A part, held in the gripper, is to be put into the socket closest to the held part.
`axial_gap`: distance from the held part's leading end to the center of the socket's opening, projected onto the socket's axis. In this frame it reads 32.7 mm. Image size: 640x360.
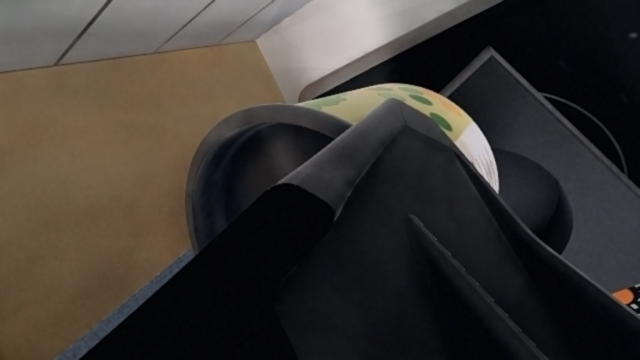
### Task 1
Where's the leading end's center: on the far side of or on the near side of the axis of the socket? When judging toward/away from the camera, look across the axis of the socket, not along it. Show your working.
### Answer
Leading end at x=390, y=181, socket at x=474, y=222
Gap along the axis ≈ 32.7 mm
Pushed straight in, it lands at x=407, y=148
Its miss has a component of 60.0 px to the near side
Scale that way ≈ 2.15 px/mm
Offset = 60.0 / 2.15 = 27.9 mm
So: Near side
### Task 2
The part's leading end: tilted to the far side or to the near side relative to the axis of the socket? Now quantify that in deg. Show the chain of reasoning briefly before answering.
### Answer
Leading end at x=390, y=181
10 mm back along its center line: x=379, y=192
If it were straight, that would be at x=383, y=195
The difference has a component of 2.0 px to the near side
At about 2.83 px/mm, that's 2.0 / 2.83 = 0.7 mm
Its rear end leans asin(0.7 / 10) = 4° that way, so its leading end points to the far side
So: Far side, 4°
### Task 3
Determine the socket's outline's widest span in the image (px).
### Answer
179 px
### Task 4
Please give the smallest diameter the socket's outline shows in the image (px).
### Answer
137 px
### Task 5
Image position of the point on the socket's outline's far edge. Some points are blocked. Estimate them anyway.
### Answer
x=457, y=281
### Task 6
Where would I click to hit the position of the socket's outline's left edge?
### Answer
x=395, y=204
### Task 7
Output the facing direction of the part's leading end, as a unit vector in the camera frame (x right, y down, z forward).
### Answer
[0.53, -0.32, 0.79]
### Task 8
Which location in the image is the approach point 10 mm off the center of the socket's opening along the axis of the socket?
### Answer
x=474, y=235
